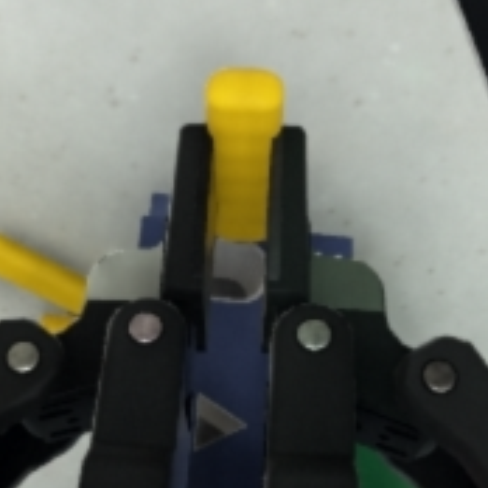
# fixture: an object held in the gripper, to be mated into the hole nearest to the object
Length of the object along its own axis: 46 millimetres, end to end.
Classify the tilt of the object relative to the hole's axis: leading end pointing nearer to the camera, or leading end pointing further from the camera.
nearer
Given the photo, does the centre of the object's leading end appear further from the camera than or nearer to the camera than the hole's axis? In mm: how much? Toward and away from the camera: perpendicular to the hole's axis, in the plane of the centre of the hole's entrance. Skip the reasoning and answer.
further, 9 mm
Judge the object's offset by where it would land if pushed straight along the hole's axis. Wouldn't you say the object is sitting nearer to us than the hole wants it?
No
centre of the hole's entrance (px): (224, 269)
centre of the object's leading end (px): (242, 229)
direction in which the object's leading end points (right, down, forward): [0.02, 0.55, 0.84]
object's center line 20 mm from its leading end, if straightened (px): (255, 193)
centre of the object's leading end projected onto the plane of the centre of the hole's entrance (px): (240, 235)
